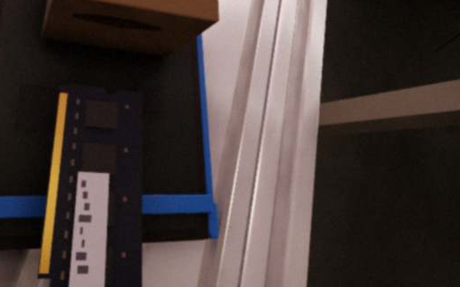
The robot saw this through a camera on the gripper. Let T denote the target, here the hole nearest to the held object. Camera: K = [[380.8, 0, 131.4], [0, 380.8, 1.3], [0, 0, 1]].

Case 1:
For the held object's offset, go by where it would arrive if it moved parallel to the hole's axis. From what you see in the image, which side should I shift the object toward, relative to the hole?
The right

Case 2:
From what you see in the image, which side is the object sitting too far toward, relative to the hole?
The left

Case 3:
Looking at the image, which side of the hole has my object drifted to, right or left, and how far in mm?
Left, 4.1 mm

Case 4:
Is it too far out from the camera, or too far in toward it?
Too far out from the camera, 1.7 mm.

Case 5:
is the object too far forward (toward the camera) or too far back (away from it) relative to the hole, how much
too far back, 1.7 mm

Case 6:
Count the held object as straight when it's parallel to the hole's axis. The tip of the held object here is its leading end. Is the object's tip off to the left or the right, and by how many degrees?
The left, 1.6°

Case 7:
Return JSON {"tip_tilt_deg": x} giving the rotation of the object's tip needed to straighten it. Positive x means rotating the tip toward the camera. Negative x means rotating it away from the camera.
{"tip_tilt_deg": 6.2}
